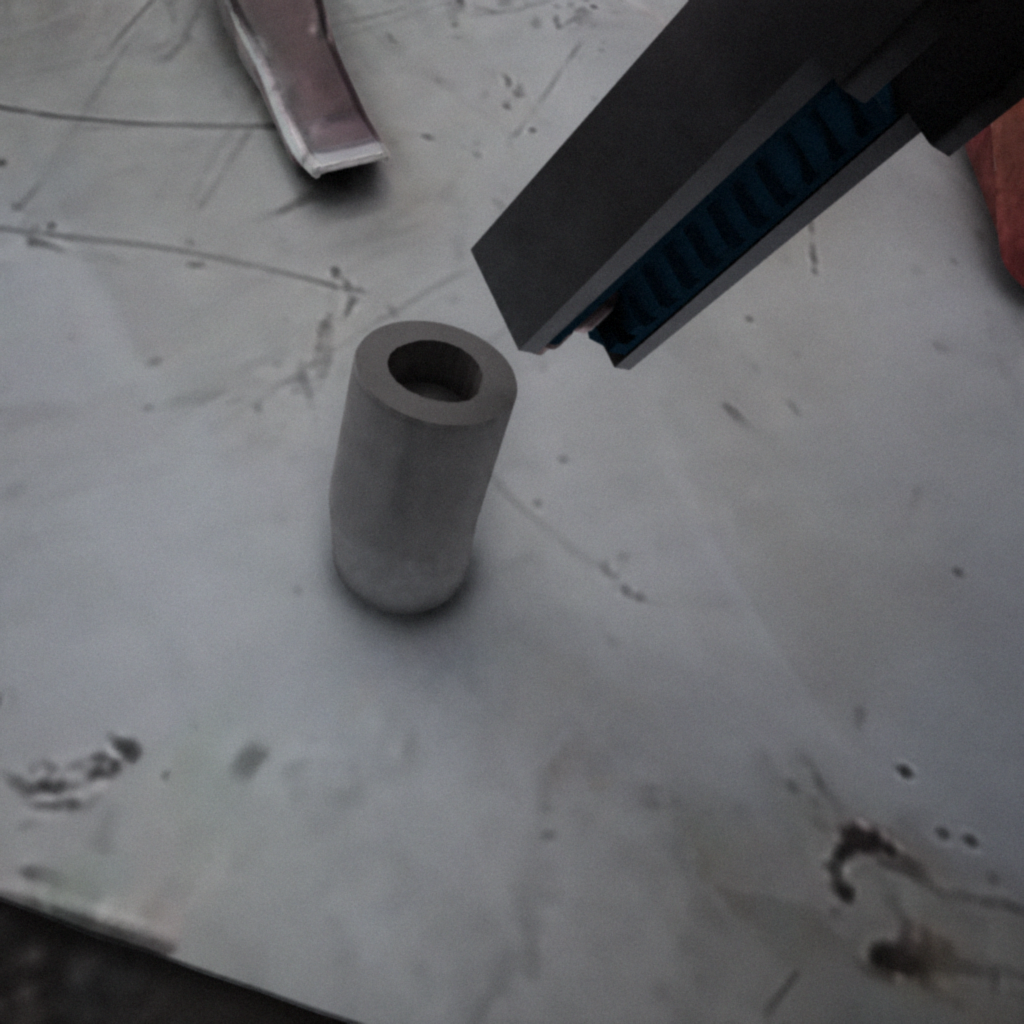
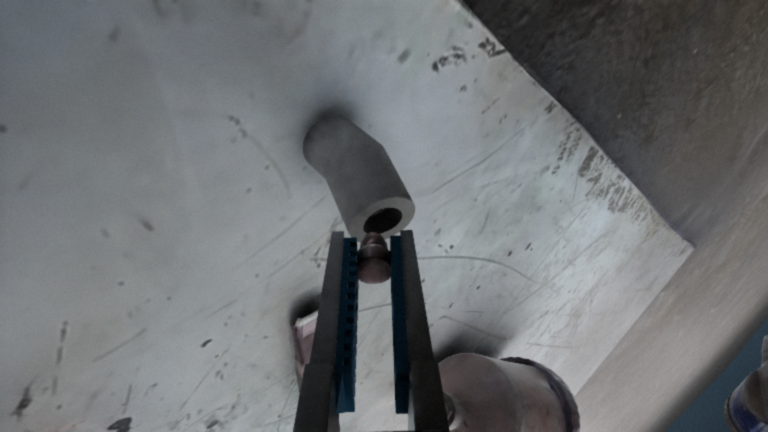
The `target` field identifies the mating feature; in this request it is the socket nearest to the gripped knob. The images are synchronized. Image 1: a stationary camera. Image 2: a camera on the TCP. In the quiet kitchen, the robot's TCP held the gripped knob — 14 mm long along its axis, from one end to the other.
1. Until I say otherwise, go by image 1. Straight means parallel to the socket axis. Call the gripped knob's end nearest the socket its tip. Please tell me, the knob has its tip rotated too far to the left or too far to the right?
Too far to the left.

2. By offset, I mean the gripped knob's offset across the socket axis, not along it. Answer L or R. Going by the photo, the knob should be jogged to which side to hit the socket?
L

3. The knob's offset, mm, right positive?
11 mm

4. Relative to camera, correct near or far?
Far

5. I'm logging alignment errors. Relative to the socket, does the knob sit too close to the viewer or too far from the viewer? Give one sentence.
It sits too close to the viewer.

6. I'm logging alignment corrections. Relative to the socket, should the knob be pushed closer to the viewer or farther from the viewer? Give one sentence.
It should be pushed farther from the viewer.
